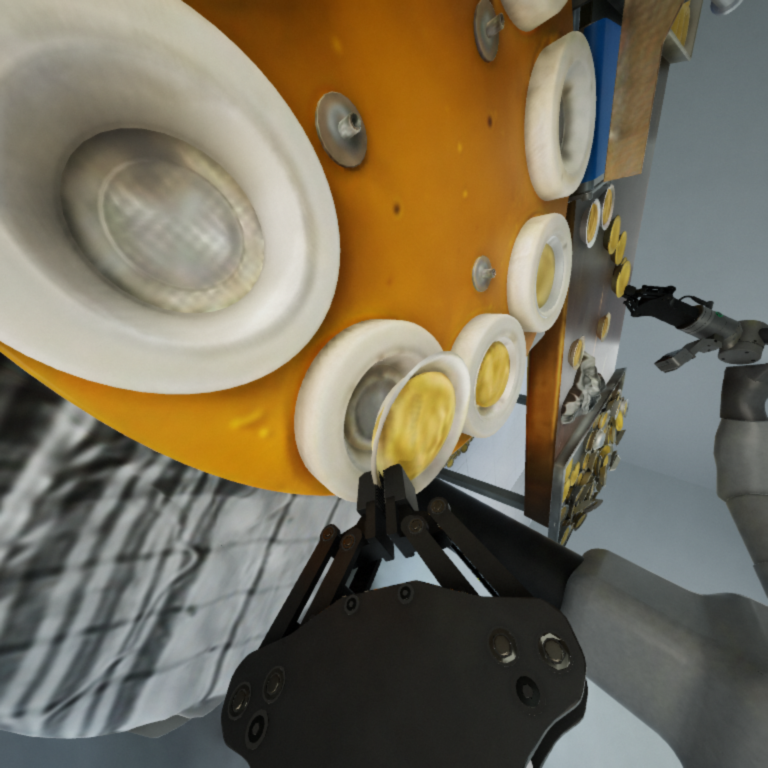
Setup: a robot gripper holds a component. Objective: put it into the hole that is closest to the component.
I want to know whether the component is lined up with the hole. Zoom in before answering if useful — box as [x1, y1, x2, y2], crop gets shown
[260, 260, 500, 500]
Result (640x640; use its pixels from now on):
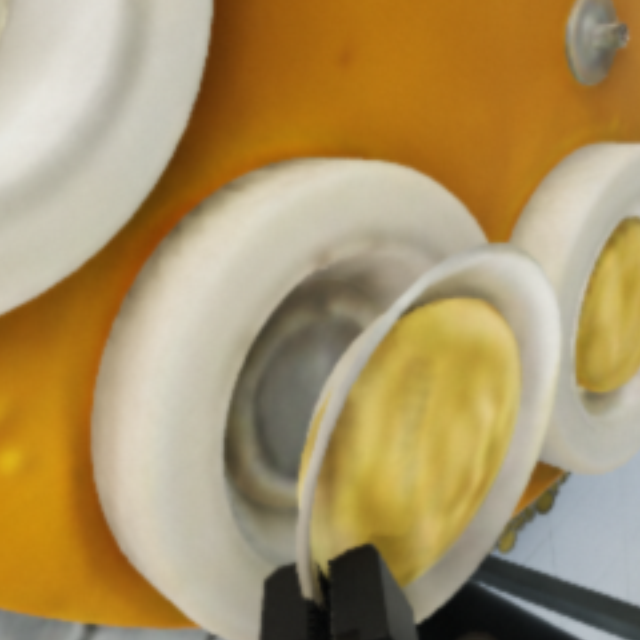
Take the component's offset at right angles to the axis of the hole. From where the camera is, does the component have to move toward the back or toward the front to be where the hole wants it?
back
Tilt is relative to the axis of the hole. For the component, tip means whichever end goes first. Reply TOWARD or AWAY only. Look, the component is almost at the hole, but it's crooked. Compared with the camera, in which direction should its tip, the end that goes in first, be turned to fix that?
AWAY
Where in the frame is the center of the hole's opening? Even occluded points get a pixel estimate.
[363, 414]
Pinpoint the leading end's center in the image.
[390, 419]
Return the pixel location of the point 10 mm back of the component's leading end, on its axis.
[432, 440]
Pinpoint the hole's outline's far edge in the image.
[451, 449]
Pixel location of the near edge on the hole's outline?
[242, 366]
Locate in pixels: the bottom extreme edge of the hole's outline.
[300, 575]
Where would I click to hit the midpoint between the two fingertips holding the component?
[338, 553]
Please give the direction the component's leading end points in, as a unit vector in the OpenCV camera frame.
[-0.71, -0.30, 0.64]
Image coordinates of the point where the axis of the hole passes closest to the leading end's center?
[408, 432]
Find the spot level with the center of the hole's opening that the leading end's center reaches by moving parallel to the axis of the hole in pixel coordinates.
[345, 401]
